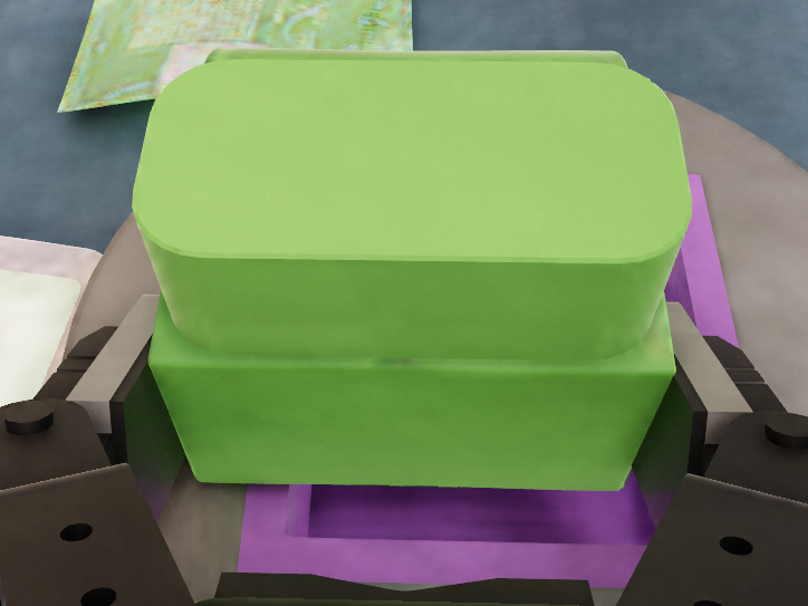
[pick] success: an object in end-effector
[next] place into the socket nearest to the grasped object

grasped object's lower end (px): (411, 305)
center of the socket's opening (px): (500, 348)
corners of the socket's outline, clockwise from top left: (315, 194), (671, 199), (740, 547), (284, 537)
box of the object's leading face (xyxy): [196, 156, 622, 492]
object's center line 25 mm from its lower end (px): (411, 216)
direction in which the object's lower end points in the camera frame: [0.02, 0.58, 0.81]
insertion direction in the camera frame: [0.01, 0.63, 0.78]
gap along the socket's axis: 5.0 mm
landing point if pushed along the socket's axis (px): (411, 321)
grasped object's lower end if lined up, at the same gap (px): (503, 332)

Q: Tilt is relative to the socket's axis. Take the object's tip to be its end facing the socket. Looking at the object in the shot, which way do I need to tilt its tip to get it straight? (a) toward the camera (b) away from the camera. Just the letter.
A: a

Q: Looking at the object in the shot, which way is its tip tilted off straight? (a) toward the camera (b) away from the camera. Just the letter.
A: b

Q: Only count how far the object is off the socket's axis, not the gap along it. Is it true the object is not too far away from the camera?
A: No

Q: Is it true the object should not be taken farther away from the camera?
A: Yes

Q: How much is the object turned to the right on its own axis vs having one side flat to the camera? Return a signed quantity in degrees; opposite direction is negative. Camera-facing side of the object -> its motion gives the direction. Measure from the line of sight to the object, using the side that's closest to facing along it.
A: -1

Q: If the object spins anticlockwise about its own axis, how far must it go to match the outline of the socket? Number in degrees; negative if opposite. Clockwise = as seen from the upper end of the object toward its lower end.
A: 0

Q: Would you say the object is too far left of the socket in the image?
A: Yes

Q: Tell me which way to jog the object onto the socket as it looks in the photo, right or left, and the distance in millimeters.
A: Right, 15.5 millimeters
